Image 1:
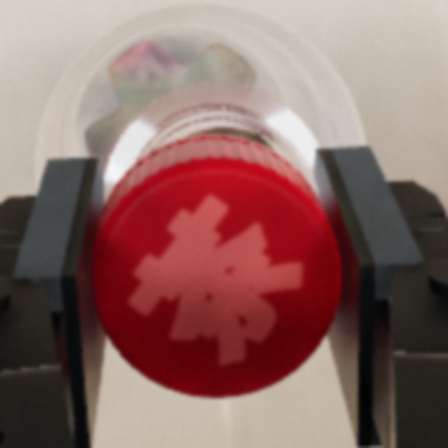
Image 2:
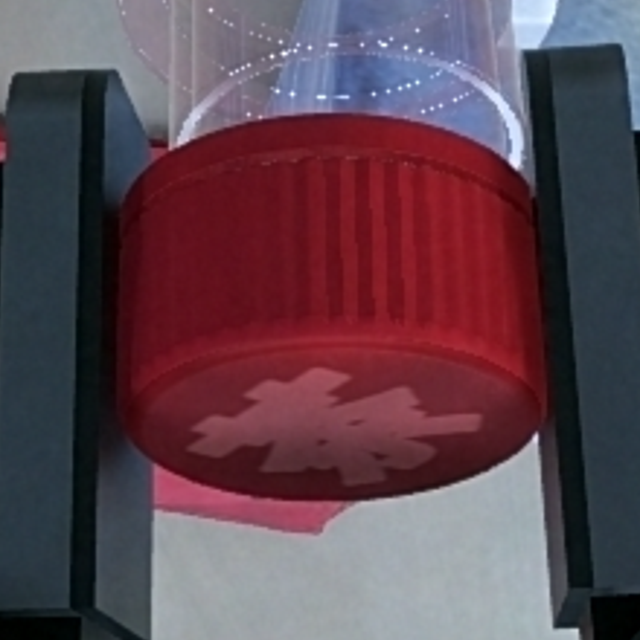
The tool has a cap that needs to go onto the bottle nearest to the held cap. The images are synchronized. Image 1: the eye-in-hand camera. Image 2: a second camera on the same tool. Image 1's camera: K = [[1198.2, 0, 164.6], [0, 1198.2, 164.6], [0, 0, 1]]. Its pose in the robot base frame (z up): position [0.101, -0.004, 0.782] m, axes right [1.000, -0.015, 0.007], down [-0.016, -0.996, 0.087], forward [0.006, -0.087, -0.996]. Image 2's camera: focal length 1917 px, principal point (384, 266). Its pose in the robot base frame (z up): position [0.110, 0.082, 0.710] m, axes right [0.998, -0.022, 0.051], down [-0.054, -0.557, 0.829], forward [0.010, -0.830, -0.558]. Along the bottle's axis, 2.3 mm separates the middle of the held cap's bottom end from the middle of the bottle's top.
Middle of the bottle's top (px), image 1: (224, 212)
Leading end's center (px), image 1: (212, 247)
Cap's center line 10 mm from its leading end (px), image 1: (214, 269)
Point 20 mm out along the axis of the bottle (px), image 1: (234, 234)
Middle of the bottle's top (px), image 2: (349, 158)
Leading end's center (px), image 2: (329, 222)
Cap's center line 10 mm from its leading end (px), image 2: (331, 349)
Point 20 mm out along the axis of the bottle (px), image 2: (362, 408)
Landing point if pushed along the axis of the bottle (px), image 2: (328, 195)
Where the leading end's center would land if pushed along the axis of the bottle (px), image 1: (211, 245)
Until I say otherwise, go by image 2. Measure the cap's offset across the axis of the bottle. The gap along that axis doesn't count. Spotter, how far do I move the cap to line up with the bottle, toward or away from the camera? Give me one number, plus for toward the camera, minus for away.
+4.3 mm
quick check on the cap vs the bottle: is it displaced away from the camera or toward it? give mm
away from the camera, 4.3 mm
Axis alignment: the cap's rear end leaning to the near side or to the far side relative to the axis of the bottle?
Far side
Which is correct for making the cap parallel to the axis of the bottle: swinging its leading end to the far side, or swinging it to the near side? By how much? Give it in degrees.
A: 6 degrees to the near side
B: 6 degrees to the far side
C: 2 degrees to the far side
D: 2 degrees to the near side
B
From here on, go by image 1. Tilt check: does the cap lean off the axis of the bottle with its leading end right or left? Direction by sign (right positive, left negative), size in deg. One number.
1
